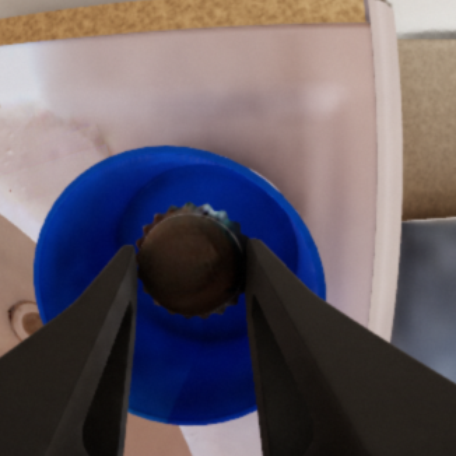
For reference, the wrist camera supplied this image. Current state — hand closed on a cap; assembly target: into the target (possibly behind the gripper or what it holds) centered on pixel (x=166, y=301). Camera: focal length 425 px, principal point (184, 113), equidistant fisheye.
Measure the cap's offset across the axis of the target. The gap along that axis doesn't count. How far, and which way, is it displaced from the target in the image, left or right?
10.1 mm right
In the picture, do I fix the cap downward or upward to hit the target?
Fix it downward in the picture.
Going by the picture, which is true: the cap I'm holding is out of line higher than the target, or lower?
higher
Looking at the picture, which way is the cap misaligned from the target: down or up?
Up
